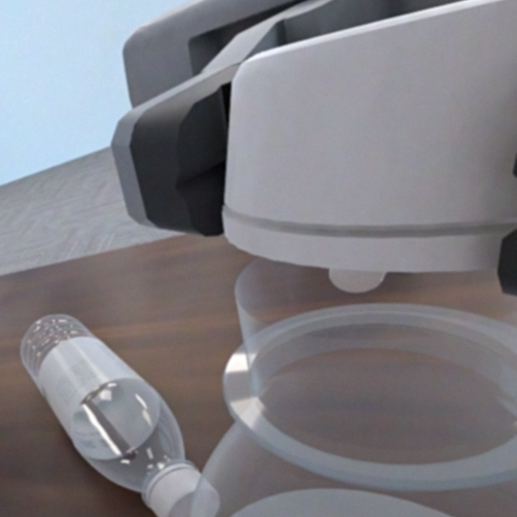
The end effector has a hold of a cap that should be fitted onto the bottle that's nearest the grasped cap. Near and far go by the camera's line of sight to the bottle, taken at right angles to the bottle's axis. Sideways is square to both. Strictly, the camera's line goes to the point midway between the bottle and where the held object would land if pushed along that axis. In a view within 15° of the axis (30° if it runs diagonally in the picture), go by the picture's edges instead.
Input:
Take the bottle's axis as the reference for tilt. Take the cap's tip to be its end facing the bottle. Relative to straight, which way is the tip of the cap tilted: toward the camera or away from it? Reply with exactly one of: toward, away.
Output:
toward
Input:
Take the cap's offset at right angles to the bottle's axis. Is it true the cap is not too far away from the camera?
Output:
No
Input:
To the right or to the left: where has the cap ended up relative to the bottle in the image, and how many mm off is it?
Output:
To the right, 1.6 mm
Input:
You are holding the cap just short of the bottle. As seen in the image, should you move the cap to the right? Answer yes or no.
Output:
No
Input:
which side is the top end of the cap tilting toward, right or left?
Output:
right
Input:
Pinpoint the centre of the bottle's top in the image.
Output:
(369, 371)
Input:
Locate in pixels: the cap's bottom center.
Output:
(387, 221)
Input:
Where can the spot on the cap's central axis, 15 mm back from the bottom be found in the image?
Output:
(420, 59)
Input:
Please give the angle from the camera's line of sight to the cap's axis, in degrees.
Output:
75°
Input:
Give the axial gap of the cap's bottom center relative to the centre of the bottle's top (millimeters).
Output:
19.1 mm
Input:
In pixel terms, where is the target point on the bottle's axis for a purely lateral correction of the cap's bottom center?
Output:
(367, 233)
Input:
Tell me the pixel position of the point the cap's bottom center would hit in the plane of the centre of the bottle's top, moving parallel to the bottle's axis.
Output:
(386, 360)
